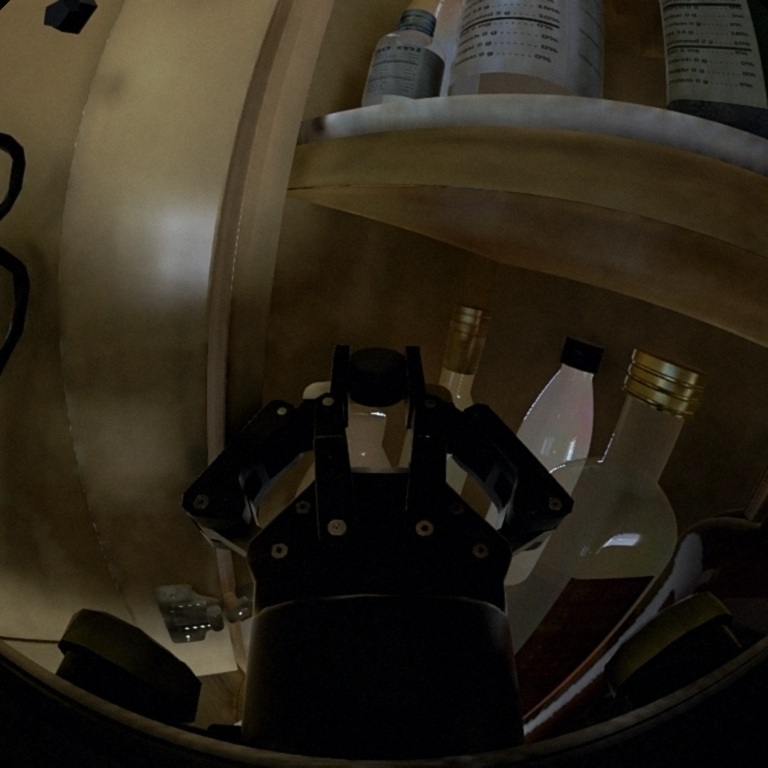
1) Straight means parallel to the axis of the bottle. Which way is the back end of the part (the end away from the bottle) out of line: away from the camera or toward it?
Toward it
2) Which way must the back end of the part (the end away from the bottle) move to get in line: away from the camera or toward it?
Away from the camera
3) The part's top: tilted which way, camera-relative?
Toward the camera.
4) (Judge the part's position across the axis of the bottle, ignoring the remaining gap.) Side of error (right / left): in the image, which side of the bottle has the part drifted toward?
Right
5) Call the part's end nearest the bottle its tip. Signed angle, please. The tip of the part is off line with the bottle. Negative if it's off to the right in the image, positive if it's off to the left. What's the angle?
-8°
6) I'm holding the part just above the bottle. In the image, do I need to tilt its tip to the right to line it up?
No
